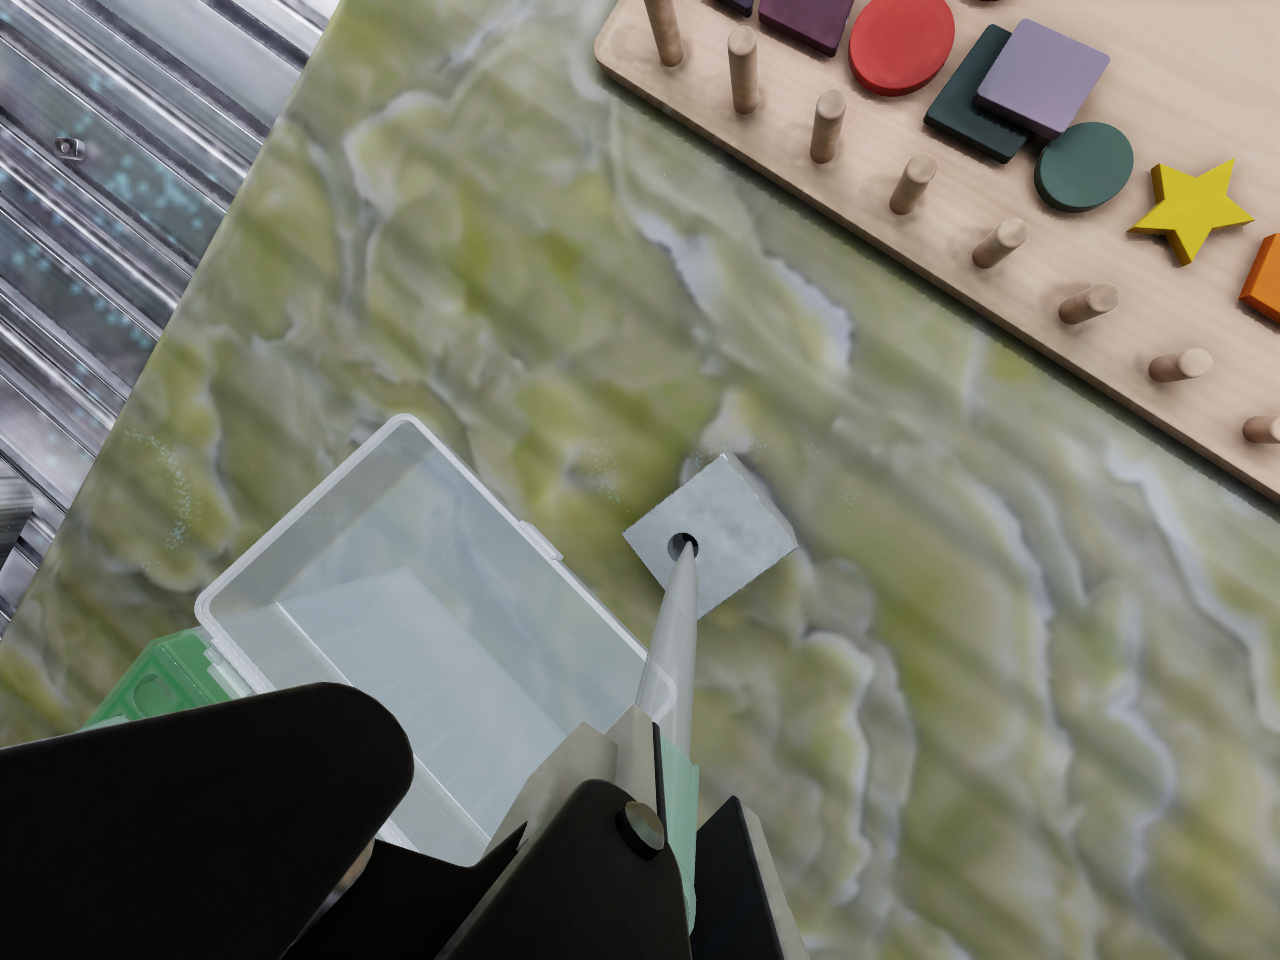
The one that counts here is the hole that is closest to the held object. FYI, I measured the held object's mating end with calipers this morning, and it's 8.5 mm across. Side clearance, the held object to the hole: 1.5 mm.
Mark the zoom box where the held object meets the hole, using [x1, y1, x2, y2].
[640, 480, 740, 580]
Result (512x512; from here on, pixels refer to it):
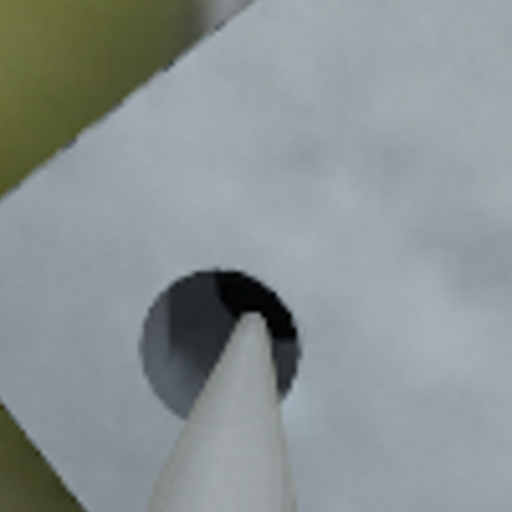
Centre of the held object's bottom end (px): (252, 326)
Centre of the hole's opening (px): (219, 349)
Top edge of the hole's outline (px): (219, 268)
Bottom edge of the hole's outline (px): (219, 429)
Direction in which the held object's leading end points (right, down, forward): [0.12, -0.19, 0.97]
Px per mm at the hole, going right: 13.8
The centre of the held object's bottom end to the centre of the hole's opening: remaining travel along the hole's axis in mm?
Can't tell exactly from nearly end-on: roughly 0 to 12 mm. A look from the side would help.
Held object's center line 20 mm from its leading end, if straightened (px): (212, 376)
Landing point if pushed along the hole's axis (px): (261, 314)
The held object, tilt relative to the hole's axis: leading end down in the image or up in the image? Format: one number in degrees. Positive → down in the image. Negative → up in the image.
-7
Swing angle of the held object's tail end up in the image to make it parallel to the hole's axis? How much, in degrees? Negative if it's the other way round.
7
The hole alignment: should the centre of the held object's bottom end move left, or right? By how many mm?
3.0 mm left
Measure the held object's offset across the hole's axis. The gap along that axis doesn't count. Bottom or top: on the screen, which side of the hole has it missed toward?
top
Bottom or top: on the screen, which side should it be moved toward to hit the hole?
bottom
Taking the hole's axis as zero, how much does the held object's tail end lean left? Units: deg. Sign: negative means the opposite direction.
-5
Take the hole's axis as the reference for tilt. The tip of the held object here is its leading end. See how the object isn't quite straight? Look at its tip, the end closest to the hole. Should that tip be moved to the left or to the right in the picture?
Right
